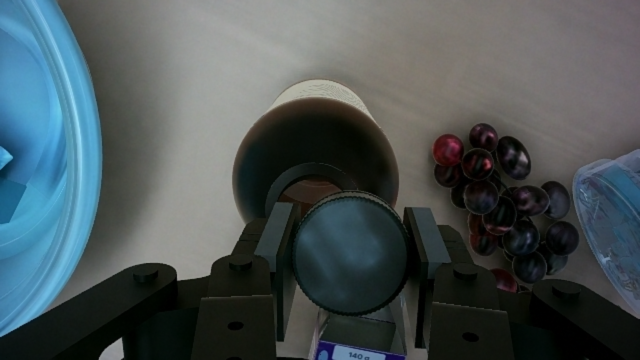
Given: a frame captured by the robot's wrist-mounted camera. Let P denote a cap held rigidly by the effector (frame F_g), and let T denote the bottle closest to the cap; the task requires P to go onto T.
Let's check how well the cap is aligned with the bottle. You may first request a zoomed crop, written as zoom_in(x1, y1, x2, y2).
zoom_in(220, 60, 470, 310)
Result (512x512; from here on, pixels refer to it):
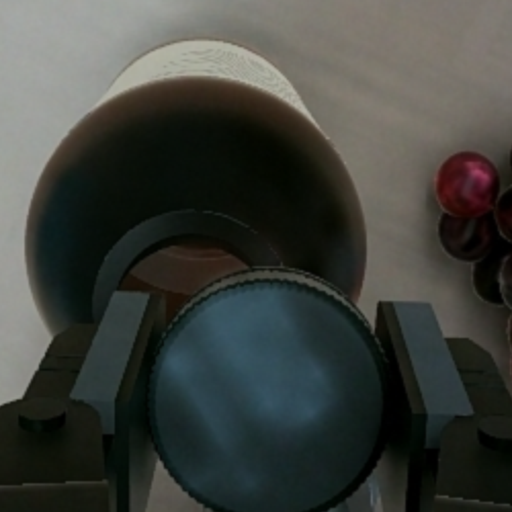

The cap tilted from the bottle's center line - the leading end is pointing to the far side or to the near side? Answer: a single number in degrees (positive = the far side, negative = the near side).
12

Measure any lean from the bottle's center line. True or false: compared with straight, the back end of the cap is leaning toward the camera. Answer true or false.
true

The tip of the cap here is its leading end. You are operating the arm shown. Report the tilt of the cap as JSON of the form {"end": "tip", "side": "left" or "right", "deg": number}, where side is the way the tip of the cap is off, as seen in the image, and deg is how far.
{"end": "tip", "side": "right", "deg": 2}

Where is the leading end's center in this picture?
[268, 380]

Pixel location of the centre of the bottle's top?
[192, 308]

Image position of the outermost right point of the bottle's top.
[293, 305]

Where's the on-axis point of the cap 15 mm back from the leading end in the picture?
[268, 400]

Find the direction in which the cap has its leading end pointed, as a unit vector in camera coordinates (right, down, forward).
[0.06, -0.04, 1.00]

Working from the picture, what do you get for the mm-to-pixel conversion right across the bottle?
6.2

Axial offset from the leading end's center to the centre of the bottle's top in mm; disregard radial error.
31 mm

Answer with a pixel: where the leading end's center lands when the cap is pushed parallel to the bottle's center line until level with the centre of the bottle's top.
[259, 310]
